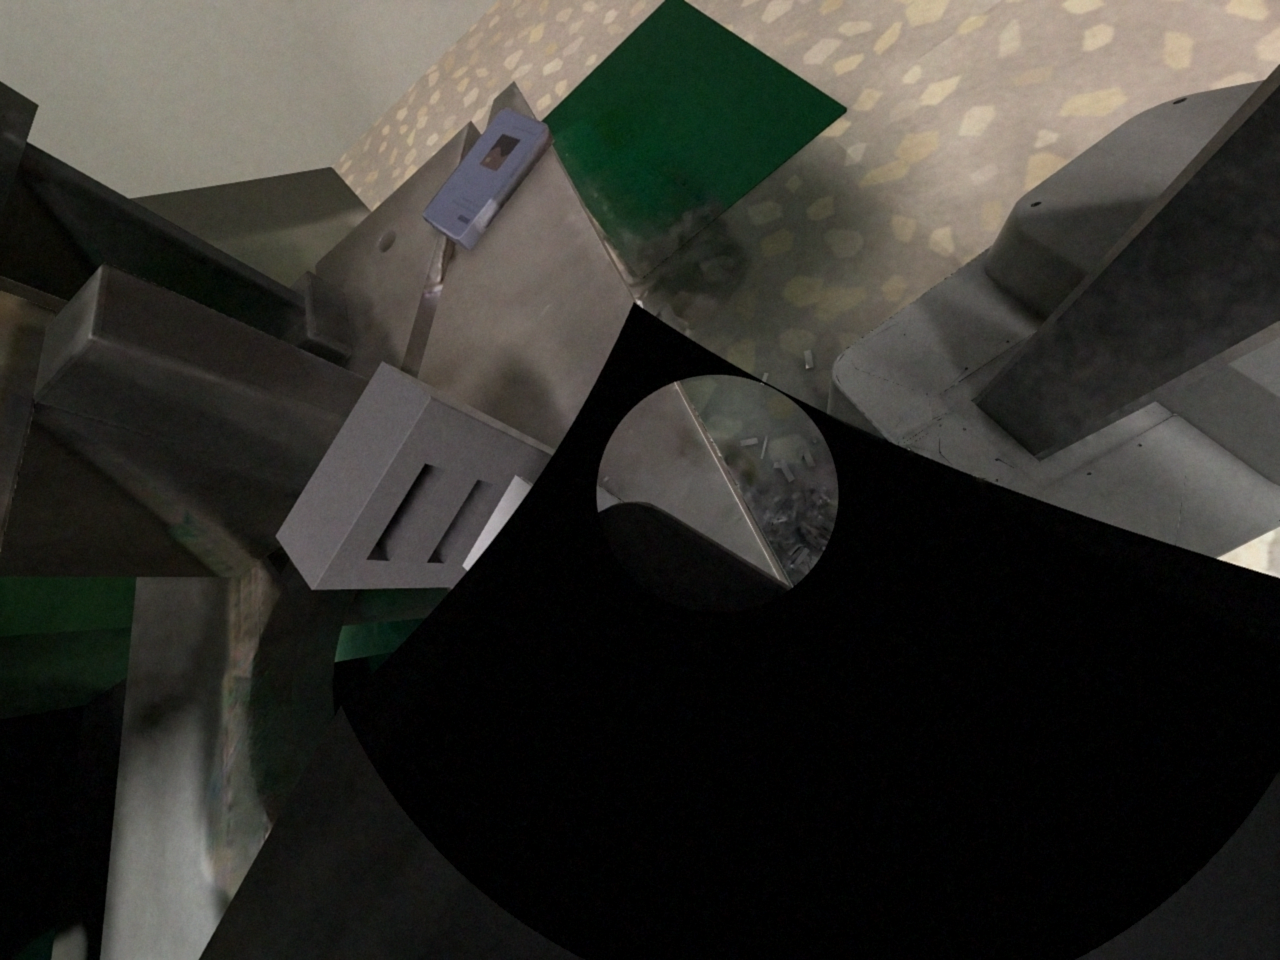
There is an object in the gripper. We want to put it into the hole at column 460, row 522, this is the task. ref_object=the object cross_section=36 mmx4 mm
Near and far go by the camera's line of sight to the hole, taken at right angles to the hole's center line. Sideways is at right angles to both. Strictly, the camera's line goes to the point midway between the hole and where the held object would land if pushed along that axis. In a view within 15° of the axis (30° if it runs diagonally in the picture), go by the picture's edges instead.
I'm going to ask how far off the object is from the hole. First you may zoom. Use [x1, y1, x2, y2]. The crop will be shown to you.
[250, 270, 640, 660]
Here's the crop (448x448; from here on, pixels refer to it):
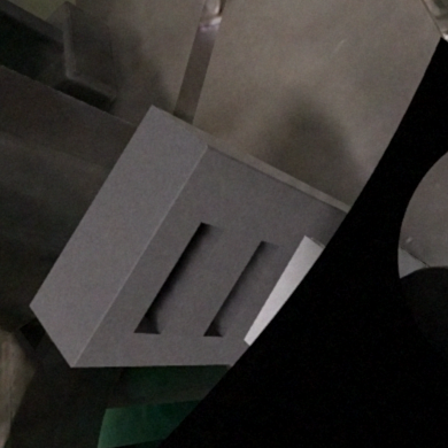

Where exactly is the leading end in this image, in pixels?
(279, 288)

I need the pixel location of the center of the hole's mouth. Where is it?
(241, 290)

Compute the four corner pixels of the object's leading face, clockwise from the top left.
(305, 235), (314, 238), (254, 339), (243, 339)

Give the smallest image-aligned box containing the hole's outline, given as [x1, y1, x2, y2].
[202, 240, 279, 337]

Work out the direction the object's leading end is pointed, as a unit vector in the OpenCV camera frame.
[-0.77, -0.49, 0.42]

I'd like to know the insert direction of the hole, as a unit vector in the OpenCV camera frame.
[-0.76, -0.48, 0.44]

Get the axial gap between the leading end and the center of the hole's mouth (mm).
34.1

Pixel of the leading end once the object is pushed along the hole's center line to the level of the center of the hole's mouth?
(217, 234)

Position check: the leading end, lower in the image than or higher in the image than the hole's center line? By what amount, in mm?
8.1 mm higher

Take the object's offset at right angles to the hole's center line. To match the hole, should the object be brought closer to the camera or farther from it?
Farther

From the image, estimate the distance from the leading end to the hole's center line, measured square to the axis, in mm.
28.9

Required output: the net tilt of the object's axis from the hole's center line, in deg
1
